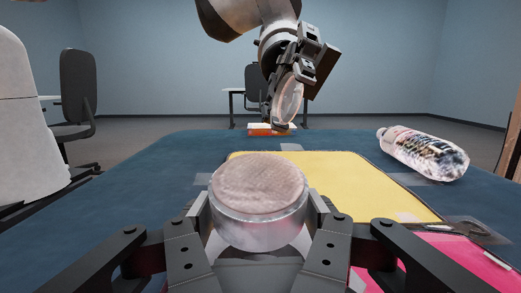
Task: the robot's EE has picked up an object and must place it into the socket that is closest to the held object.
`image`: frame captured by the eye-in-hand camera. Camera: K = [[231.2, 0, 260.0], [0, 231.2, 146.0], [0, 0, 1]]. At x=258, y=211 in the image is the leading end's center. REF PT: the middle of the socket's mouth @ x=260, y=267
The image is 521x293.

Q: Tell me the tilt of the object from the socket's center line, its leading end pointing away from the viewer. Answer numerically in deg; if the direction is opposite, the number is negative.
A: 16.6
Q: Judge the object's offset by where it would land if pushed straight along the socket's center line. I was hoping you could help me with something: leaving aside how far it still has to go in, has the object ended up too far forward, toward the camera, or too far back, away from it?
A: back
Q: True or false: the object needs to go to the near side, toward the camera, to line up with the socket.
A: True
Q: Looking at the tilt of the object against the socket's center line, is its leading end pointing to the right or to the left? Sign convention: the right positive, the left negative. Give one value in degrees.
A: 0.2
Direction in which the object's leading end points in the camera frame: [0.01, 0.84, 0.54]
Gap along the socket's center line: 39.1 mm
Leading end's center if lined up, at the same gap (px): x=260, y=215
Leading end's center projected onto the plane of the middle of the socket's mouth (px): x=259, y=261
